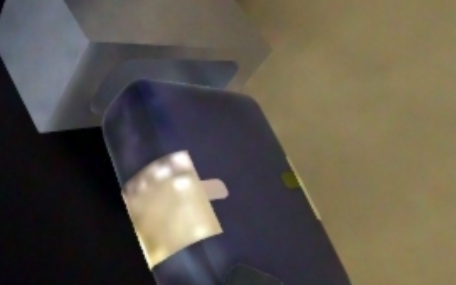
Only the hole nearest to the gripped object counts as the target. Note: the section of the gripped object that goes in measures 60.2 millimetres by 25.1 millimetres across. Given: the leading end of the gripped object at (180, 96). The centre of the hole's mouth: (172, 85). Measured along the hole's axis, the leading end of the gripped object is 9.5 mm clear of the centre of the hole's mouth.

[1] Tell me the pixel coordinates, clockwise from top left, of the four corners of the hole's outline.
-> (115, 57), (246, 60), (211, 104), (82, 116)
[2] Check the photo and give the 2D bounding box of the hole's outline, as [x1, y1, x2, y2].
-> [82, 57, 246, 116]
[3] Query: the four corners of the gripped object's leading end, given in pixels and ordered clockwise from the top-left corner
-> (134, 71), (242, 88), (213, 114), (104, 105)
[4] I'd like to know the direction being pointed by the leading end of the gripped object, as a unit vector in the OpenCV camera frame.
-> [-0.41, -0.84, 0.35]
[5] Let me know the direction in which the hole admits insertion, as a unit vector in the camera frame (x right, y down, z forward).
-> [-0.54, -0.78, 0.33]
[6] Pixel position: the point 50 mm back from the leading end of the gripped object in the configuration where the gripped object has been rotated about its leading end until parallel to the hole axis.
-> (261, 220)
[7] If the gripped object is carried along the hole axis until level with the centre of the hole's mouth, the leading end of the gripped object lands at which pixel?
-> (166, 75)
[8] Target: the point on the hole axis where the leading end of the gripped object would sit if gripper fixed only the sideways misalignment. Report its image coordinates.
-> (185, 105)
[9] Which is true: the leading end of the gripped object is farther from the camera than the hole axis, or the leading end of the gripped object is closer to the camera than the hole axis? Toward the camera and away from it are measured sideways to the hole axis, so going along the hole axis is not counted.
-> Closer
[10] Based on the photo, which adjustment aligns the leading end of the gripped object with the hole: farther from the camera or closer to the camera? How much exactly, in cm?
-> Farther, 0.8 cm
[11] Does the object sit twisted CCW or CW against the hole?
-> It sits twisted 5° CW.
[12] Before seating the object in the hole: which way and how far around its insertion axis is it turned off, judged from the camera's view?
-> clockwise 5°
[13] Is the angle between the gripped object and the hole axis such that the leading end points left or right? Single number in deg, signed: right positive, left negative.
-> +8
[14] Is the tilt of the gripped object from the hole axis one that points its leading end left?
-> No
